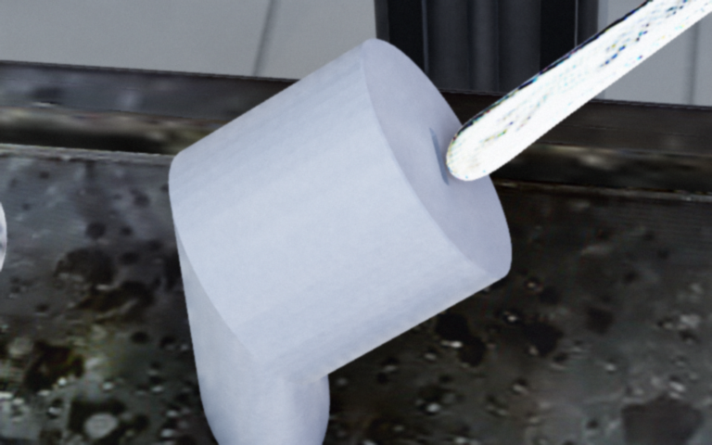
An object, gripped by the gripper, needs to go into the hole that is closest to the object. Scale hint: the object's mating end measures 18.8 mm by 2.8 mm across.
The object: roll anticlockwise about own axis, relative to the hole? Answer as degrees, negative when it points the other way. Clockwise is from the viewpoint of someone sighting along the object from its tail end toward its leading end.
0
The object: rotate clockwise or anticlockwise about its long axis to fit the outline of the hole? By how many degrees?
0°
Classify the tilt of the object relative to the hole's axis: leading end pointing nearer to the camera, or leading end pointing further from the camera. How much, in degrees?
2° further
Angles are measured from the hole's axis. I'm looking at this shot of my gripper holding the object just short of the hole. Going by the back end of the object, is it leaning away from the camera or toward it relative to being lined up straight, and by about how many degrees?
Toward the camera, 2°
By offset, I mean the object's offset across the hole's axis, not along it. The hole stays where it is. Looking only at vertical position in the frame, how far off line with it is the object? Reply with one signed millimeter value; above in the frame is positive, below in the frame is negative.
-3.7 mm
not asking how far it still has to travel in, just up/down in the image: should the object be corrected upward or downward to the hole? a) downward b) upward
b
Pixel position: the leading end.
(448, 168)
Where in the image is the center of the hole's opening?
(439, 156)
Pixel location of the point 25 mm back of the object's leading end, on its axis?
(526, 114)
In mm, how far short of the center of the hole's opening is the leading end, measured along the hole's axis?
1.2 mm
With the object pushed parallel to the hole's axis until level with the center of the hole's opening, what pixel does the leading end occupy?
(444, 170)
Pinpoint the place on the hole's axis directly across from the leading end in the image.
(443, 154)
